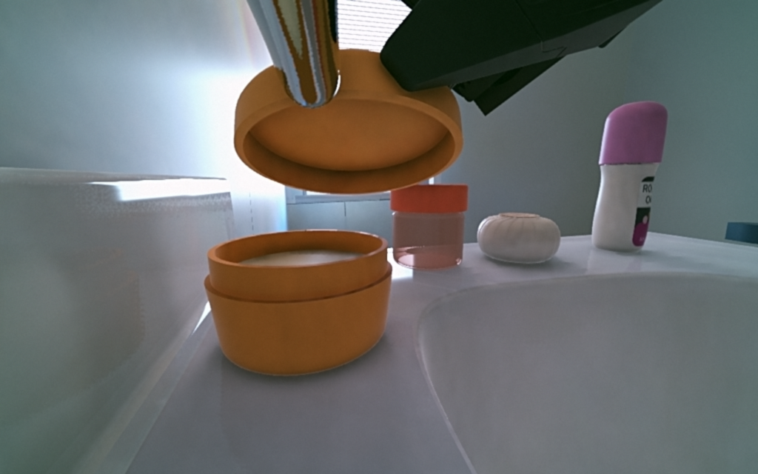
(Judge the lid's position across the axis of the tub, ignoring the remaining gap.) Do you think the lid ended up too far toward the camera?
Yes

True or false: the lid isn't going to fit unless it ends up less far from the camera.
False

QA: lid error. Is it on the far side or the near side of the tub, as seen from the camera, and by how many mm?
Near side, 15.0 mm

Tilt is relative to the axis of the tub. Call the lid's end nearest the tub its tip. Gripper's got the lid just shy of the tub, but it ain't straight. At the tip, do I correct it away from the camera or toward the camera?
Away

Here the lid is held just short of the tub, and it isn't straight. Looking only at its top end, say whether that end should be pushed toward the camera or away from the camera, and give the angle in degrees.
Toward the camera, 21°

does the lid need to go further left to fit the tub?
yes

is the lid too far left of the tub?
no
